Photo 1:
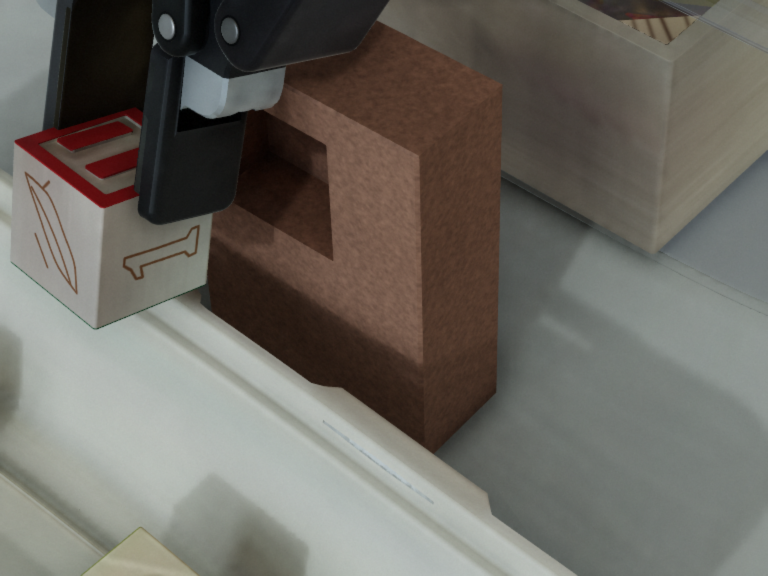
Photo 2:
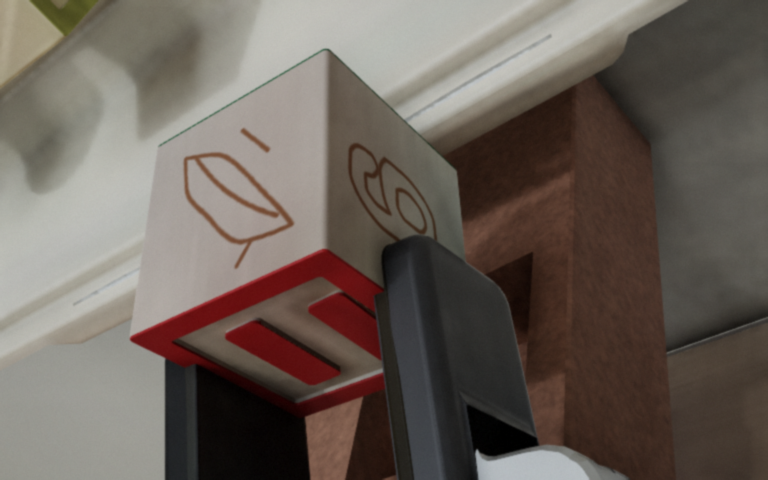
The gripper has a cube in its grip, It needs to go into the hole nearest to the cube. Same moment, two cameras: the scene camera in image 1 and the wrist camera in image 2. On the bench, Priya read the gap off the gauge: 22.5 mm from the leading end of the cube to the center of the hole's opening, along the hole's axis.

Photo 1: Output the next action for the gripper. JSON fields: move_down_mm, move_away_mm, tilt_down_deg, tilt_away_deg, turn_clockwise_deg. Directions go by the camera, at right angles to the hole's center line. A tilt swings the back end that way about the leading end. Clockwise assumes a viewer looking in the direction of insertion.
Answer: {"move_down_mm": 9.7, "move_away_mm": -0.9, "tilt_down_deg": 15, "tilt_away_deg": 7, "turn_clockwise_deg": 2}
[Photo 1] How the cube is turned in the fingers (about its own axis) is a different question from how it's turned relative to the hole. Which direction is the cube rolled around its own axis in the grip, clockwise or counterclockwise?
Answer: clockwise
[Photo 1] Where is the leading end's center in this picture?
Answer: (168, 193)
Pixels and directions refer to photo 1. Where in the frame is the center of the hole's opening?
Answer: (269, 170)
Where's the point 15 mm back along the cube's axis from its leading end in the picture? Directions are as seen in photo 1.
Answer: (111, 214)
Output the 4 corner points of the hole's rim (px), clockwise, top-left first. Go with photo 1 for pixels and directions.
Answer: (203, 76), (326, 145), (333, 261), (217, 193)
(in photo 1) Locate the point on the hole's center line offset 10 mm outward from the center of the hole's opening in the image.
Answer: (238, 195)
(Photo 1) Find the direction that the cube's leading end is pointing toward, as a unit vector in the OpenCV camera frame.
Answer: [0.72, -0.32, 0.62]
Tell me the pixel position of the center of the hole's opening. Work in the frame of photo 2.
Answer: (439, 370)
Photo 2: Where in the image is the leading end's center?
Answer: (376, 294)
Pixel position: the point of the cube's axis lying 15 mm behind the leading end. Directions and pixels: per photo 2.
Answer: (308, 246)
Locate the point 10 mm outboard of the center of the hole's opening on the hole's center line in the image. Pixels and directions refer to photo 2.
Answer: (398, 335)
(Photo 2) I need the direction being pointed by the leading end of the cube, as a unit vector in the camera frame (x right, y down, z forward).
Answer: [0.59, 0.45, 0.67]
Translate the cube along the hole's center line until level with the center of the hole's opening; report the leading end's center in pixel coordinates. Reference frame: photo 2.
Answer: (476, 379)
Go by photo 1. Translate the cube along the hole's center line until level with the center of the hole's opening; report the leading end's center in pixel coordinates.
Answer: (239, 136)
